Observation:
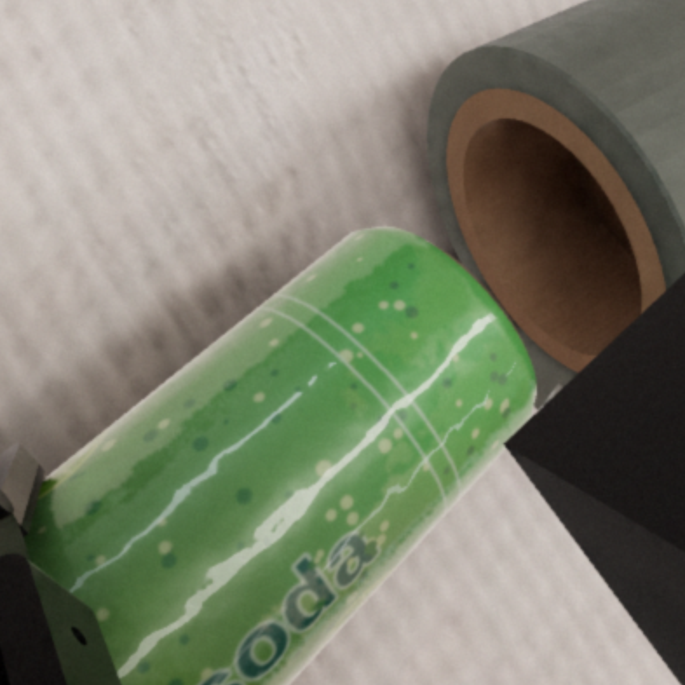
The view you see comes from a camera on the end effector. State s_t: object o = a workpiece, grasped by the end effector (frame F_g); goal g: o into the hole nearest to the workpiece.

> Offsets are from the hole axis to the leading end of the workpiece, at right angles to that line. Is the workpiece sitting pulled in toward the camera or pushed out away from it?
Pushed out away from the camera, 4.8 mm.
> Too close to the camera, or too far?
Too far.
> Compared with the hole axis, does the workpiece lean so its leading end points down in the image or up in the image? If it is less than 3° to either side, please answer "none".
Up
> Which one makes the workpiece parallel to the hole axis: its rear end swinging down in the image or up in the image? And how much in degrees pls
11° up
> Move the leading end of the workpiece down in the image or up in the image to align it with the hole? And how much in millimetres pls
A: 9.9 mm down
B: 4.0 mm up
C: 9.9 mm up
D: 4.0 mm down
B
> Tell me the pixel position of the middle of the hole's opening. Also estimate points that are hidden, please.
[543, 240]
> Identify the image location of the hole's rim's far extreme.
[493, 271]
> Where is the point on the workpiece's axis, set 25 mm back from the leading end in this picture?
[370, 391]
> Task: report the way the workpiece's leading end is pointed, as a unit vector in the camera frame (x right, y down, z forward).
[0.67, -0.58, 0.47]
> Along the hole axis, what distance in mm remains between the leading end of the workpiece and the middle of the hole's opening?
27.3 mm
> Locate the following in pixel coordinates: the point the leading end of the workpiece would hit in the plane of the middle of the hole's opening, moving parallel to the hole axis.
[543, 260]
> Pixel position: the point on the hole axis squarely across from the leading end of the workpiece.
[449, 295]
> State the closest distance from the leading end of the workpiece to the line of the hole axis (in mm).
6.3
